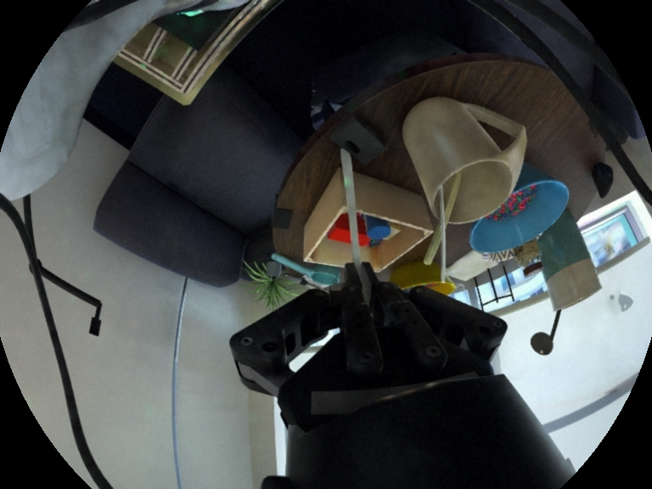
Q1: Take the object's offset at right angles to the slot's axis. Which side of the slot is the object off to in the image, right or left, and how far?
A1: Left, 8.0 mm
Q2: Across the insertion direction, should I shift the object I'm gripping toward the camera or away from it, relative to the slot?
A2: I should shift it toward the camera.
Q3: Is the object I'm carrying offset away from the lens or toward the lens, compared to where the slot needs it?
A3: It's offset away from the lens.
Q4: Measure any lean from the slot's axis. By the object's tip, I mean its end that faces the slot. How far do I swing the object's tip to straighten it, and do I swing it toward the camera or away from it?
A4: 4°, away from the camera
